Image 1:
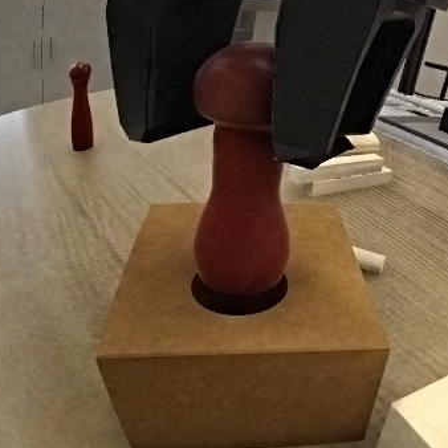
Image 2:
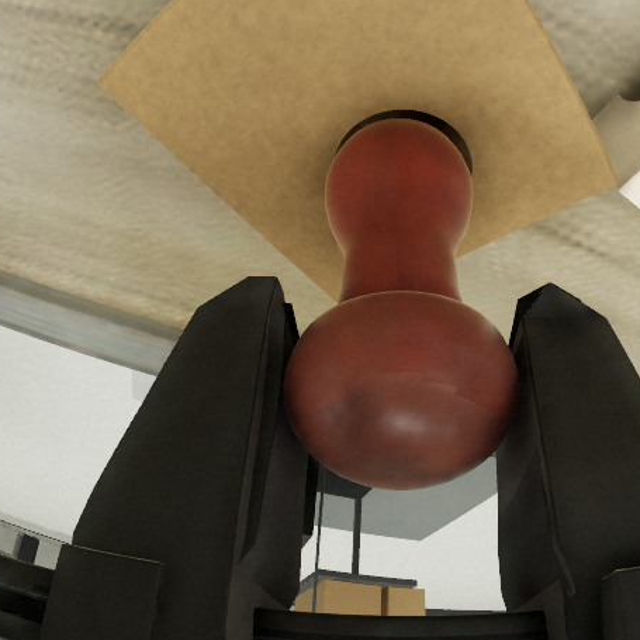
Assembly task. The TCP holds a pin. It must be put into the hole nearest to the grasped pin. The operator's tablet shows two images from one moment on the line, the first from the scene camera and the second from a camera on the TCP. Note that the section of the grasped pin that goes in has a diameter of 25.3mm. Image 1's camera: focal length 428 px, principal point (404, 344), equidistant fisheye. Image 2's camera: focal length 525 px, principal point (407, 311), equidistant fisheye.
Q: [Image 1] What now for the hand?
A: Shift the pin 2 mm towards the camera. Then push it straight in.
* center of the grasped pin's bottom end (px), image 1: (240, 270)
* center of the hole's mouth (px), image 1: (239, 283)
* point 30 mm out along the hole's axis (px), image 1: (243, 177)
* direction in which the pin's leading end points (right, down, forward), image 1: [-0.26, 0.72, 0.64]
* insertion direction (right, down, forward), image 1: [-0.23, 0.72, 0.65]
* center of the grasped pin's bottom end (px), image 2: (398, 172)
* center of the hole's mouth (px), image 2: (403, 171)
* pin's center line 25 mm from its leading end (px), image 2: (399, 265)
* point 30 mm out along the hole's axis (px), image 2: (401, 284)
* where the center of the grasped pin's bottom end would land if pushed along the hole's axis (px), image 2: (398, 163)
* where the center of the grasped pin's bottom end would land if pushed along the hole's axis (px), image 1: (240, 279)
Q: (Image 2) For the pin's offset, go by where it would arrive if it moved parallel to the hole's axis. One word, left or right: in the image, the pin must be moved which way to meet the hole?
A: right
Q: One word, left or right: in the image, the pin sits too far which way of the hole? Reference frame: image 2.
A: left
